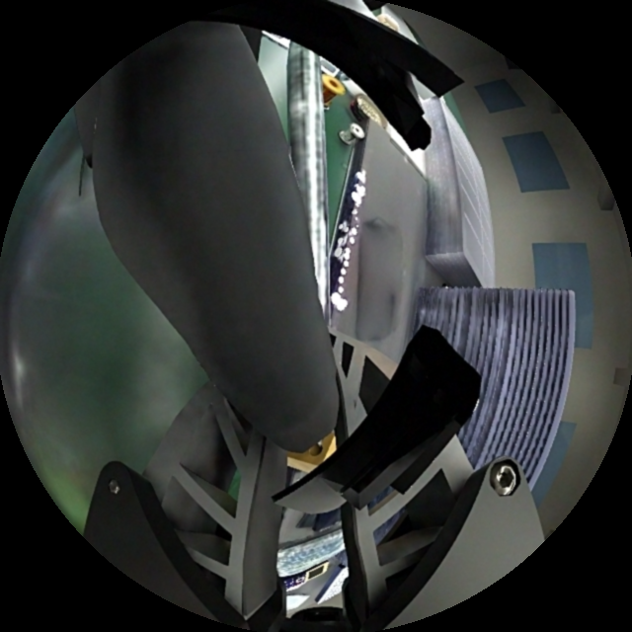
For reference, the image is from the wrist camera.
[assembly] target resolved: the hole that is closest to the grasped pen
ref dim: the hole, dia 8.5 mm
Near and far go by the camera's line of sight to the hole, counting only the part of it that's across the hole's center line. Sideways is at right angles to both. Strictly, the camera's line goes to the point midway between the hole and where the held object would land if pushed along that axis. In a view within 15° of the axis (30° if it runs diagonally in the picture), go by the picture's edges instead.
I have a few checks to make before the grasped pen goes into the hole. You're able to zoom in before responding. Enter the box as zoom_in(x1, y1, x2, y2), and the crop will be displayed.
zoom_in(270, 390, 370, 490)
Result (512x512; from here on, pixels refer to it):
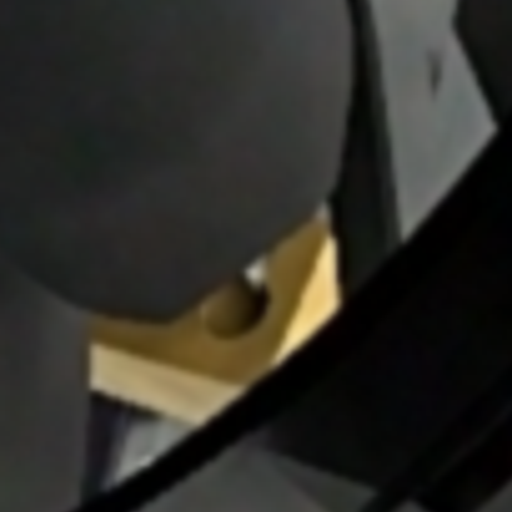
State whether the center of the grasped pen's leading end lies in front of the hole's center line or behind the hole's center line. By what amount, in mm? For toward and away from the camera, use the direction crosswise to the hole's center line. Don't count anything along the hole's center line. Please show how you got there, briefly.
Leading end at [256, 287], hole at [235, 305]
Gap along the axis ≈ 3.1 mm
Pushed straight in, it lands at [269, 298]
Its miss has a component of 19.4 px toward the viewer
Scale that way ≈ 6.91 px/mm
Offset = 19.4 / 6.91 = 2.8 mm
=> in front, 2.8 mm
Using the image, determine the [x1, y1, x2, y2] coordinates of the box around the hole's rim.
[201, 273, 269, 339]
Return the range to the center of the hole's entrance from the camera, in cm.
13.3 cm
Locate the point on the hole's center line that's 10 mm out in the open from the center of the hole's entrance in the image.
[190, 267]
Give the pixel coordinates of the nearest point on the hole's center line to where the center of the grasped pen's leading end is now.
[221, 294]
